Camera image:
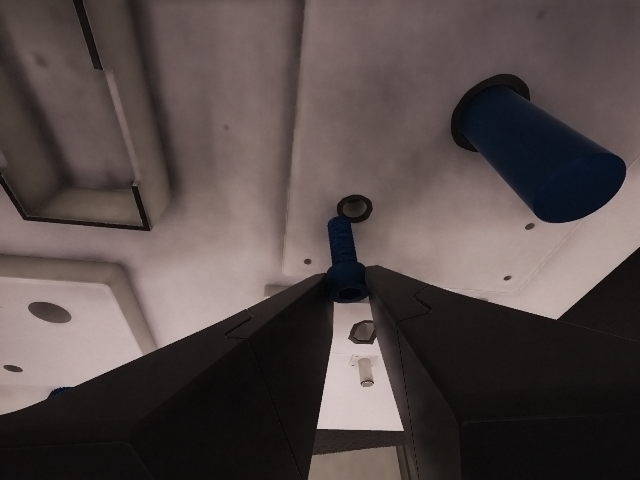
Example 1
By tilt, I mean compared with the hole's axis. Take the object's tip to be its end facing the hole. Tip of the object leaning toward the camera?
Yes

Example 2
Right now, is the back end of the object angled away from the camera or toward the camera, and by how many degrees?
Away from the camera, 11 degrees

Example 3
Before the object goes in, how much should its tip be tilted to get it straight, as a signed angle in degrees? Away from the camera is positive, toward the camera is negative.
+11°

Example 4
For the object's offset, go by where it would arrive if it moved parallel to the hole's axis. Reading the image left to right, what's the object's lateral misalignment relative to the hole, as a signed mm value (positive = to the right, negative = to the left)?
-6.3 mm

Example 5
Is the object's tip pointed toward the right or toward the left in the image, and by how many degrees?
Toward the left, 2°

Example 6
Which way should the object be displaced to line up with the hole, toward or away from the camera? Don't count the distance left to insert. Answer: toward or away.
toward

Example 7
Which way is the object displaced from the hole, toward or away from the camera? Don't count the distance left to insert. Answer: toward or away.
away

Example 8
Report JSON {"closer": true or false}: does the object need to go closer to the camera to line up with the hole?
{"closer": true}
